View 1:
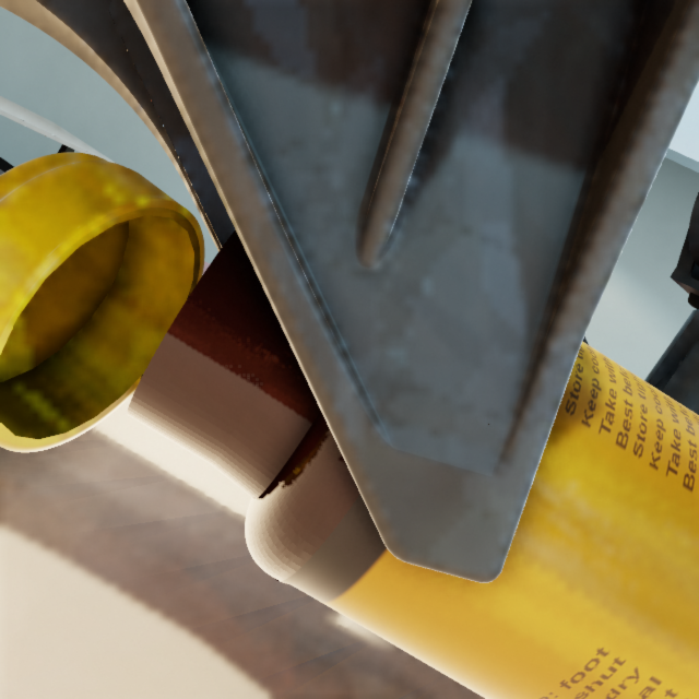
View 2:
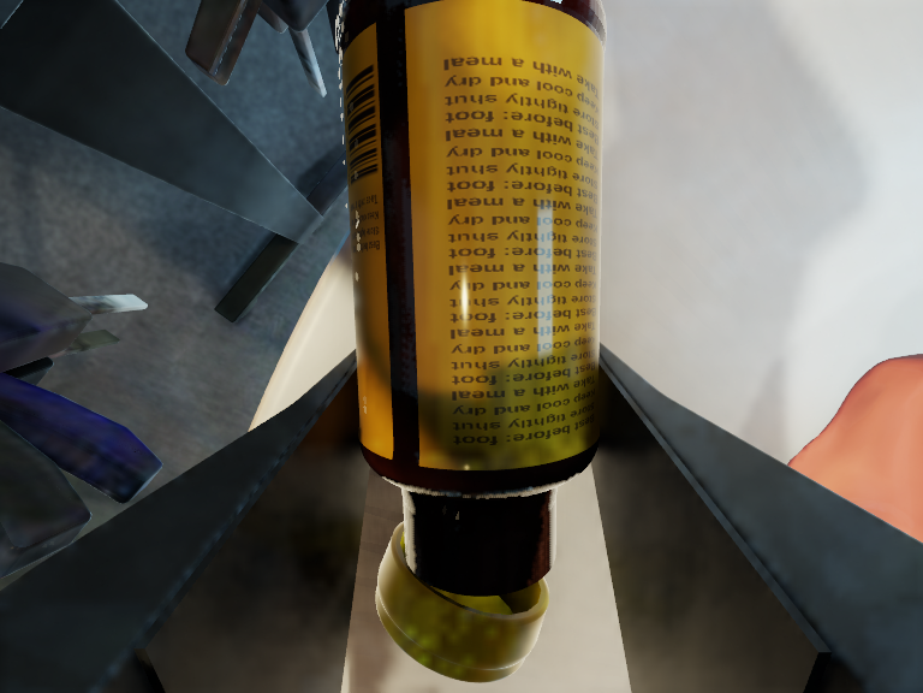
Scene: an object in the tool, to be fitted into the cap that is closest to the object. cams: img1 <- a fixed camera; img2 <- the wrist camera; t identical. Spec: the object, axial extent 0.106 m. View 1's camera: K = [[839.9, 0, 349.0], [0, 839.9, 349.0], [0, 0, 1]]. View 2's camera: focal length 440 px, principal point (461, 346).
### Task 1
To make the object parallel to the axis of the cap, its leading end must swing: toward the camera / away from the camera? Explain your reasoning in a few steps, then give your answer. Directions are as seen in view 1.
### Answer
If it were straight, the object would be seen about 64° from end-on
It's seen about 85° from end-on
Its back end leans 85 - 64 = 21° away from the camera, so its leading end points toward the camera
=> Away
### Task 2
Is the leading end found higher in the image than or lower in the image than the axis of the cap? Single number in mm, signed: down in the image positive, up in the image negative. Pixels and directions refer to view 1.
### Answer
-9.4
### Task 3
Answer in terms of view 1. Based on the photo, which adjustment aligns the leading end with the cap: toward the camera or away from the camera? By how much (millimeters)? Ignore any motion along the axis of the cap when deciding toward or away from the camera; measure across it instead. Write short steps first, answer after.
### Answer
View 1: leading end at (194, 310), cap at (103, 331)
View 2: leading end at (479, 545), cap at (470, 560)
Let g be the gap along the axis, d the offset away from view 1's camera, and s the offset downward in view 1
s ≈ -9.4 mm
In view 1 it looks 7.6 mm out along the axis: 0.87 g + 0.49 d + 0.02 s = 7.6
In view 2 it looks 0.8 mm across the axis (right is positive): -0.99 d - 0.13 s = 0.8
Solving: g = 8.7 mm, d = 0.4 mm
=> Toward, 0.4 mm
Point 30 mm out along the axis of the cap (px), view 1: (274, 459)
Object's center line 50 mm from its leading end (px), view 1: (502, 500)
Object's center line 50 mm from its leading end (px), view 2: (476, 318)
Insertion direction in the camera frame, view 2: [-0.33, 0.94, 0.06]
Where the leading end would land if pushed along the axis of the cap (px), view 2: (466, 581)
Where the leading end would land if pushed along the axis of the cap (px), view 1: (147, 277)
